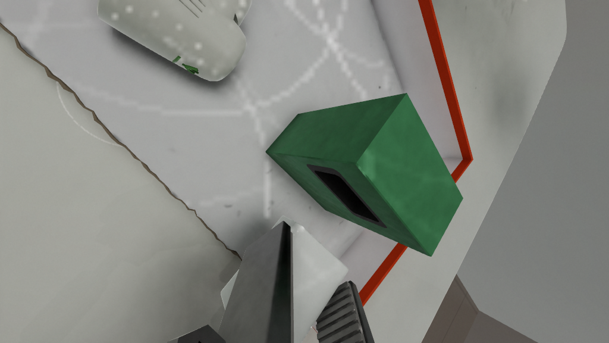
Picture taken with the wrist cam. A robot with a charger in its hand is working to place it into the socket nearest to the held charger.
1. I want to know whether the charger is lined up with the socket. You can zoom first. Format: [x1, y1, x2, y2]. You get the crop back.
[230, 120, 420, 310]
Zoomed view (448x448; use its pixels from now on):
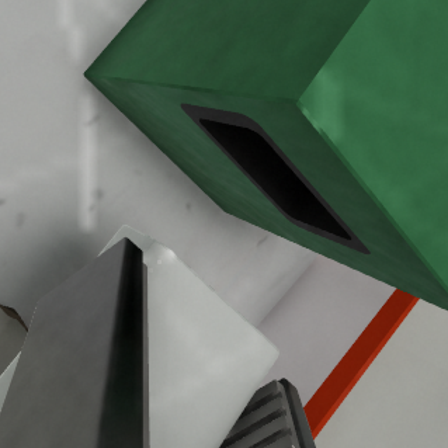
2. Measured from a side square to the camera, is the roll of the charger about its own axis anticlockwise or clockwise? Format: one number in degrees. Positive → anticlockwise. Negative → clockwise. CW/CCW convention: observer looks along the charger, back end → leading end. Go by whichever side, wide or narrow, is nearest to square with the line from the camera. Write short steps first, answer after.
Across its leading end, its midline runs from x=140, y=230 to x=257, y=335
Square to the camera, that would run from x=131, y=229 to x=278, y=346
So it's rolled about 34° clockwise
Answer: -34
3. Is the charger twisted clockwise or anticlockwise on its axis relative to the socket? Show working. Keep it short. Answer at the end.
Across its leading end, its midline runs from x=140, y=230 to x=257, y=335
Matched to the socket, that would run from x=145, y=232 to x=251, y=332
So it's rolled about 6° anticlockwise
Answer: anticlockwise
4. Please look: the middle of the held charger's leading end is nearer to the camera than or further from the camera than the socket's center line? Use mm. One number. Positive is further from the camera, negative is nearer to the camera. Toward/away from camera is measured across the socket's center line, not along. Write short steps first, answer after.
Leading end at x=202, y=286, socket at x=275, y=179
Gap along the axis ≈ 29.5 mm
Pushed straight in, it lands at x=275, y=182
Its miss has a component of 1.9 px further from the camera
Scale that way ≈ 1.14 px/mm
Offset = 1.9 / 1.14 = 1.7 mm
Answer: 1.7
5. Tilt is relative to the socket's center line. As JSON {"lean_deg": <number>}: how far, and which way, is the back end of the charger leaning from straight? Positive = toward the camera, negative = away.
{"lean_deg": 3}
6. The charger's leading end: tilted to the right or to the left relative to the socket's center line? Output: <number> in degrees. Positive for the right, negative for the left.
1
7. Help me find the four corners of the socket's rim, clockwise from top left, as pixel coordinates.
x=194, y=117, x=256, y=130, x=356, y=243, x=289, y=216
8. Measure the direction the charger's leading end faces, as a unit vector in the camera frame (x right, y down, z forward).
[0.61, -0.74, 0.29]
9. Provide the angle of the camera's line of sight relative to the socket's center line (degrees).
74°
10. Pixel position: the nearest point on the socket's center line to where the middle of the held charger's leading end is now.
x=201, y=284
